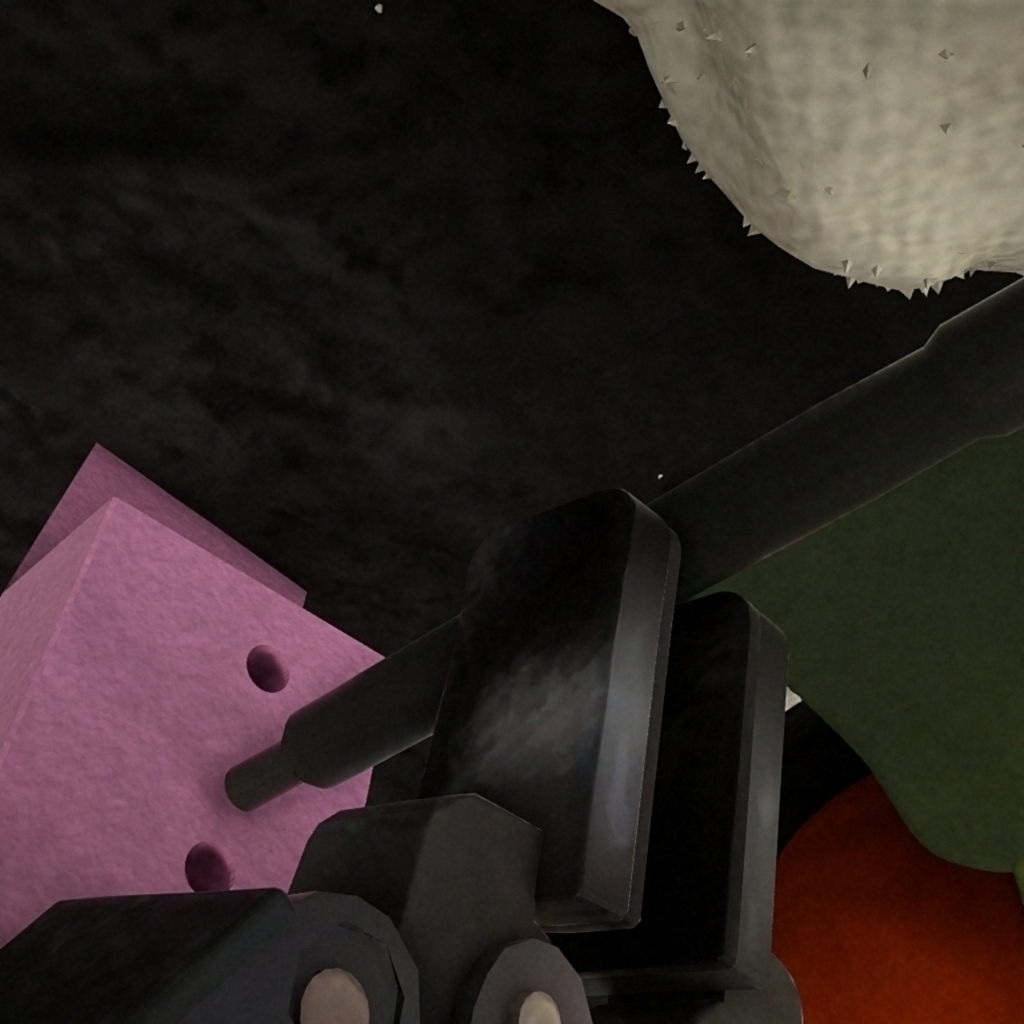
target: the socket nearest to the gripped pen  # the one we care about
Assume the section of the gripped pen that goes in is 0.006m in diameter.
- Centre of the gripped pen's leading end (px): [244, 788]
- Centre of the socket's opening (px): [210, 869]
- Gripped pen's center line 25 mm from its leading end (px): [387, 708]
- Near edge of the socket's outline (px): [187, 881]
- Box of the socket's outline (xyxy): [184, 840, 235, 899]
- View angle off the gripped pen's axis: 45°
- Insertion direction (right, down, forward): [-0.69, 0.42, 0.59]
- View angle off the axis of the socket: 34°
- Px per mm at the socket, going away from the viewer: 7.3
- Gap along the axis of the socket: 5.6 mm
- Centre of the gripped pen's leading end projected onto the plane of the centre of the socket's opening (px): [219, 801]
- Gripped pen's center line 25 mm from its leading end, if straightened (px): [370, 723]

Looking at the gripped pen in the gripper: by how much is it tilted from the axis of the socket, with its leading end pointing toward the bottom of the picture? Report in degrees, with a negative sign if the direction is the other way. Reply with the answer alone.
2

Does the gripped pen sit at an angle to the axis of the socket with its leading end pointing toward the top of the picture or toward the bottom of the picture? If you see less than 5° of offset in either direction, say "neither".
neither

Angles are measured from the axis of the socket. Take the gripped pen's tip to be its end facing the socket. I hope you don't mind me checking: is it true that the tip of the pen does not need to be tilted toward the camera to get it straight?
Yes

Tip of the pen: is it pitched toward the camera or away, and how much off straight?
Toward, 8°

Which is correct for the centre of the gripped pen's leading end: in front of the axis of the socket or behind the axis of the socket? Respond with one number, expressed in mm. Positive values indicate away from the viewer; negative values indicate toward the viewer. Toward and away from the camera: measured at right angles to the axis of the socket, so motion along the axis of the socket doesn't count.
5.0

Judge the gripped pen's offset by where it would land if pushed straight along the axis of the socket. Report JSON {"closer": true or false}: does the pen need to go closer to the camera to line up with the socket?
{"closer": true}
